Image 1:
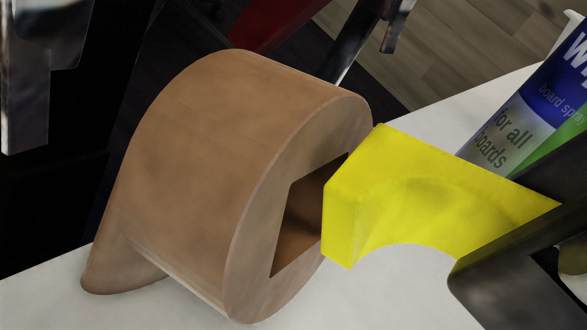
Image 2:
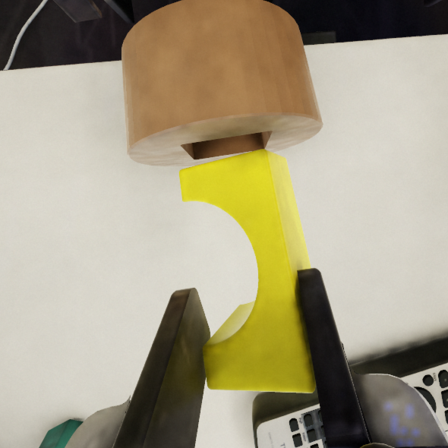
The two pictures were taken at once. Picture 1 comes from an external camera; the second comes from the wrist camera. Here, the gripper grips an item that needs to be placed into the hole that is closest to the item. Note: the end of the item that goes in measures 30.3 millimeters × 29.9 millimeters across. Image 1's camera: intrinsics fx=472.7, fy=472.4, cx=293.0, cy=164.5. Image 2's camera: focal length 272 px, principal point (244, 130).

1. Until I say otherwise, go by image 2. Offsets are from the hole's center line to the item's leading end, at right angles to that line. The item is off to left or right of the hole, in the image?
Right
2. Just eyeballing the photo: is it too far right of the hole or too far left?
It's too far right.
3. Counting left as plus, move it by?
2.2 mm
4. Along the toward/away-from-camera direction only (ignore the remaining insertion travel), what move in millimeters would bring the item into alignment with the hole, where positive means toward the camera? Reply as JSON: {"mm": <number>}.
{"mm": -12.5}
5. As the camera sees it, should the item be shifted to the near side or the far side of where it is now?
the far side
